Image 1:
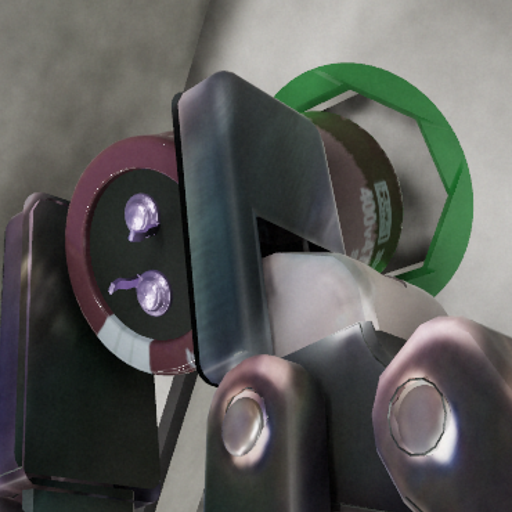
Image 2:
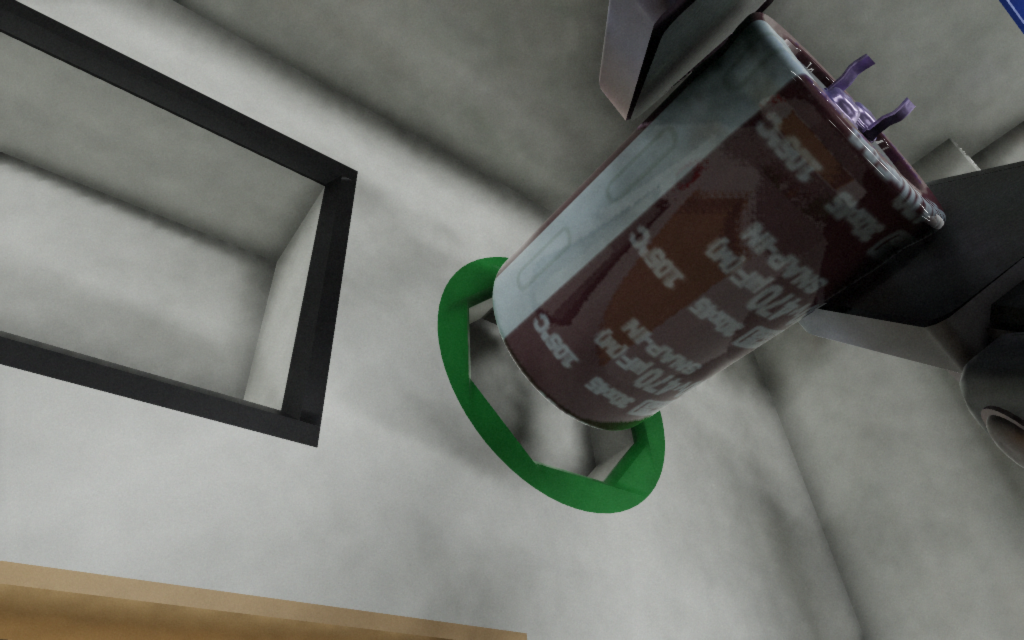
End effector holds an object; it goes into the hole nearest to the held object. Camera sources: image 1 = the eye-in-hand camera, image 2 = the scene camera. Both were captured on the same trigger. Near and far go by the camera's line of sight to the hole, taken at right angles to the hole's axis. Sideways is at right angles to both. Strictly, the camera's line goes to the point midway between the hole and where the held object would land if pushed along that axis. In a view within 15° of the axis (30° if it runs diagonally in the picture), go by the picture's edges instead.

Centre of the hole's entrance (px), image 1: (350, 189)
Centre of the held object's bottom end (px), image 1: (324, 199)
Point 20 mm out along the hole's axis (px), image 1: (289, 210)
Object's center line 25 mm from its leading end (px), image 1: (239, 226)
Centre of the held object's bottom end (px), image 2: (570, 342)
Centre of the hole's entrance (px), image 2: (560, 372)
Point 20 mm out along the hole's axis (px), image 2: (656, 297)
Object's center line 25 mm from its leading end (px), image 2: (701, 235)
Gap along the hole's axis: 5 mm
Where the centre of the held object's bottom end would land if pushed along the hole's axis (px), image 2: (549, 359)
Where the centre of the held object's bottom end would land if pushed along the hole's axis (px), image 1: (338, 195)
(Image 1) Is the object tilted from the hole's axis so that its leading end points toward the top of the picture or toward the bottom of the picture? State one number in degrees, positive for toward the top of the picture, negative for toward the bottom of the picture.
-1
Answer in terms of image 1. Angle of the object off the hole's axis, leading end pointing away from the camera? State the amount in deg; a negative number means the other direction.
0
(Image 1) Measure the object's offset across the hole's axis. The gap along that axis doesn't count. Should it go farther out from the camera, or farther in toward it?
Farther in toward the camera, 3 mm.
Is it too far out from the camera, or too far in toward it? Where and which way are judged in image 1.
Too far out from the camera, 3 mm.
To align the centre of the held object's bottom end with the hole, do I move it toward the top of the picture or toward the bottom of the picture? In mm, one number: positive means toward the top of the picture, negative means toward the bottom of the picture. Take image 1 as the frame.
0
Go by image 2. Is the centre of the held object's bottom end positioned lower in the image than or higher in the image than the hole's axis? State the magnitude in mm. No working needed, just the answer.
Higher, 3 mm
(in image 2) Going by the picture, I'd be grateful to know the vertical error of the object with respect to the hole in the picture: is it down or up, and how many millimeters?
Up, 3 mm
